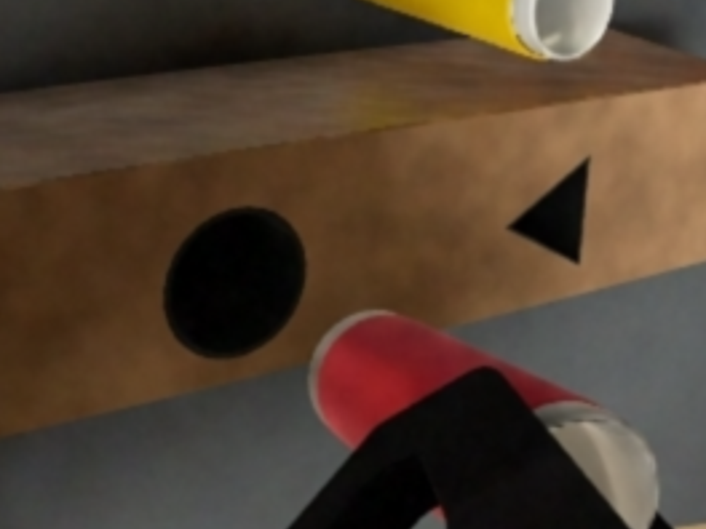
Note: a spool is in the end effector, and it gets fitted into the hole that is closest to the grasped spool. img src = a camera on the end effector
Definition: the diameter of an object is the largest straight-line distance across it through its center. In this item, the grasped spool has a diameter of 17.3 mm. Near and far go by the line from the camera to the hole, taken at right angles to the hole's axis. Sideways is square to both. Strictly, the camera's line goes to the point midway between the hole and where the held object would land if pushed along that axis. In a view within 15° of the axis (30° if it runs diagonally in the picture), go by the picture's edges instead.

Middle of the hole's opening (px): [236, 284]
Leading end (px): [372, 376]
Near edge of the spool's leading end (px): [319, 339]
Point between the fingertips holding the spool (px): [508, 461]
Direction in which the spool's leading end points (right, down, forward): [-0.37, -0.08, 0.93]
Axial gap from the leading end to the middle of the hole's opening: 35 mm
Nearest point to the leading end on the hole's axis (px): [369, 379]
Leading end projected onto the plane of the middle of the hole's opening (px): [239, 281]
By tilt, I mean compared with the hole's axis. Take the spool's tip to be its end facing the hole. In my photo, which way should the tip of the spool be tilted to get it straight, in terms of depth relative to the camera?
Toward the camera
